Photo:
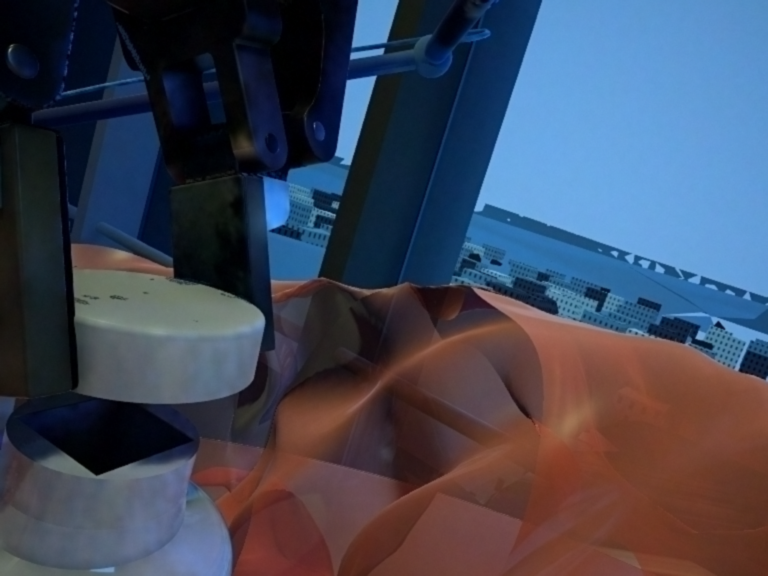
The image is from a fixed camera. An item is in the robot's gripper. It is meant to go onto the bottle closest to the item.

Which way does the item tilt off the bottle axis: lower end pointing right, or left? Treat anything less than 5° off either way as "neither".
neither
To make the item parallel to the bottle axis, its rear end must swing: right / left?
Right
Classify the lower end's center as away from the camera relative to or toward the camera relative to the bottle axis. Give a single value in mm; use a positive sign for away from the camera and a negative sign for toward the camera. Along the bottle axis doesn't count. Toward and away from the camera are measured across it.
3.1
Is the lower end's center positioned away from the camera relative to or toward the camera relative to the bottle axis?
Away
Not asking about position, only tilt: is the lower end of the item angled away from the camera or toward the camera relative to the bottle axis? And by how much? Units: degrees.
Toward, 2°
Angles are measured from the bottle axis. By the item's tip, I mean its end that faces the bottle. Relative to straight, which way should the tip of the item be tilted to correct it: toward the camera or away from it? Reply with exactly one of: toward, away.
away
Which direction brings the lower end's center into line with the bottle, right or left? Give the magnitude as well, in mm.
Left, 2.5 mm
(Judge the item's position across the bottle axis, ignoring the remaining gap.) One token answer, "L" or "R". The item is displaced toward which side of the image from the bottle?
R
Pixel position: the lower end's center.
[143, 357]
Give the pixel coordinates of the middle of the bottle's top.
[110, 428]
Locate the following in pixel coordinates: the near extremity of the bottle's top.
[95, 479]
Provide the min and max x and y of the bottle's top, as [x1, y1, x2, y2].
[5, 389, 200, 479]
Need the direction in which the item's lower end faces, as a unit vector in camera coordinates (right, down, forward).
[-0.23, 0.96, 0.15]
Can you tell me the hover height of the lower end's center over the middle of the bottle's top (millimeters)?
12.9 mm
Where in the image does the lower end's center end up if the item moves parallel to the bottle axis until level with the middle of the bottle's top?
[127, 422]
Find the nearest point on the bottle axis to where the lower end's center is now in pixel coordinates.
[127, 361]
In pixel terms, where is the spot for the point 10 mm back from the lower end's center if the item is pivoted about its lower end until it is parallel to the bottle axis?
[157, 305]
